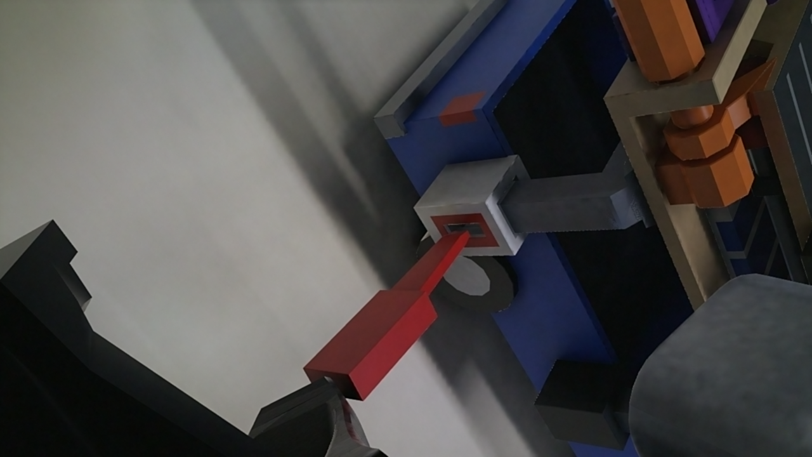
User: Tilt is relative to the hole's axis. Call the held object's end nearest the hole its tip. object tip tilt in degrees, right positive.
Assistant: 6

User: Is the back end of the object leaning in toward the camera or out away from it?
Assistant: toward

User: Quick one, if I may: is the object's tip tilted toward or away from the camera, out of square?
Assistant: Away

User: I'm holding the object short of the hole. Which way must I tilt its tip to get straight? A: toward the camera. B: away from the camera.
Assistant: A
